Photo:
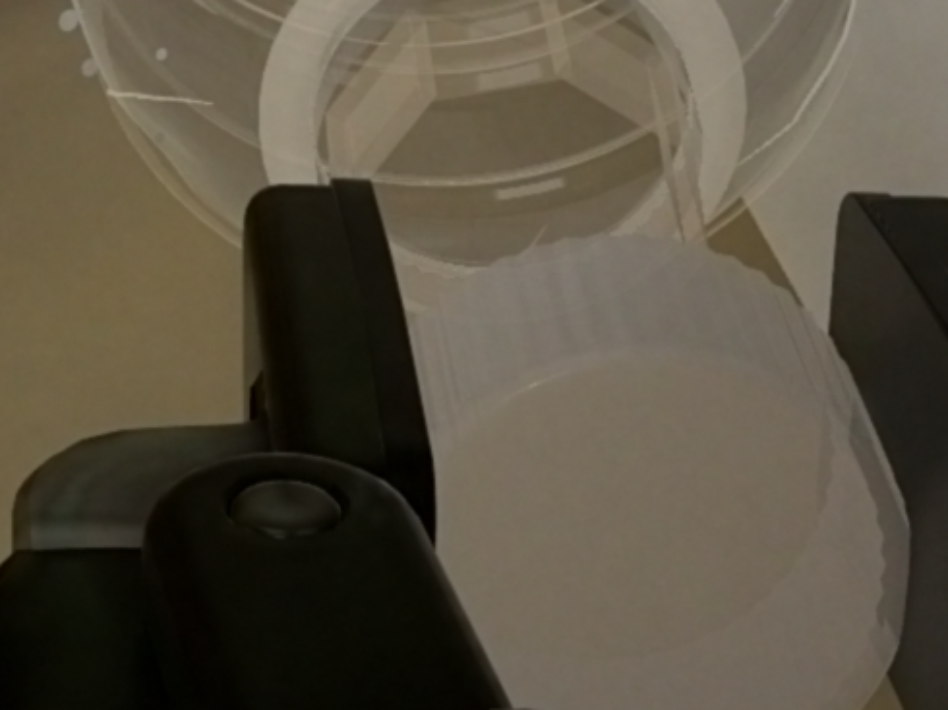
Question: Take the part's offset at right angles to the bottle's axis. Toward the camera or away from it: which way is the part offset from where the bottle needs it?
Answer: Away
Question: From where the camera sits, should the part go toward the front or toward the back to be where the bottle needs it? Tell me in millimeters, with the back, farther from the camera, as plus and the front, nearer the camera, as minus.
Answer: -5 mm
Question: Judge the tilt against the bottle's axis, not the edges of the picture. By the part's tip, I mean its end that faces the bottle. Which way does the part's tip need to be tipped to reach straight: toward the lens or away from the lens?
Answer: Toward the lens, by 7°.
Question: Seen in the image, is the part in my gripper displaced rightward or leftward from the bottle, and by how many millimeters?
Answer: Rightward, 2 mm
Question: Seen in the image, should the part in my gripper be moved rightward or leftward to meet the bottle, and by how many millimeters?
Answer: Leftward, 2 mm
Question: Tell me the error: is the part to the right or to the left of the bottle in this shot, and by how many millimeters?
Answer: To the right, 2 millimeters
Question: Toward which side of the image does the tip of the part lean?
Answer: Left
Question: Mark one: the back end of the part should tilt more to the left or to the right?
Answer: left
